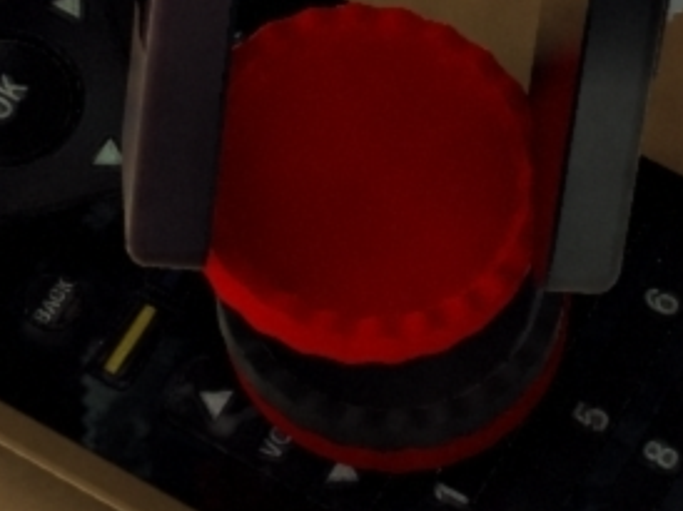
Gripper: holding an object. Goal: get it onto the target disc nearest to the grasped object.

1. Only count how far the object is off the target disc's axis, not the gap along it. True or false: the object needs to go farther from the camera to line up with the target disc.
True
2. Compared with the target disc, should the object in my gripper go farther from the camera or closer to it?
It should go farther from the camera.
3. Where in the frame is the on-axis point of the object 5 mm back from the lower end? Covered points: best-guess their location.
(367, 173)
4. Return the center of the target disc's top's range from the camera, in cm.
39.3 cm
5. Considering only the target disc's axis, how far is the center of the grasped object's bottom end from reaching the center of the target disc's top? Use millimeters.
17.5 mm
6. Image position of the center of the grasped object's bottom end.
(359, 197)
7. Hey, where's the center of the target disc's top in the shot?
(390, 265)
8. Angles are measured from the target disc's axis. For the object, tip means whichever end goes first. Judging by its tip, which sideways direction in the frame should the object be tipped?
Right
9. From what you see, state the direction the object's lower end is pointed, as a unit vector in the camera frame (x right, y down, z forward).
[-0.10, 0.38, 0.92]
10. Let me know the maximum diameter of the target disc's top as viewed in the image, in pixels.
354
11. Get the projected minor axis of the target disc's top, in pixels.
320
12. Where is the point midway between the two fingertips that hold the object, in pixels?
(363, 232)
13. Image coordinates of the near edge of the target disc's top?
(384, 431)
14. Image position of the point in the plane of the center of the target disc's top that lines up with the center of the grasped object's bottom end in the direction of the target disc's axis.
(357, 275)
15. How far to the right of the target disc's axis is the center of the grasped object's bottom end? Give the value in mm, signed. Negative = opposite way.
-3.1
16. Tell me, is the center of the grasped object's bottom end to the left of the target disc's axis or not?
yes
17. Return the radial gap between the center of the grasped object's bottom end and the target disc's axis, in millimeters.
3.3
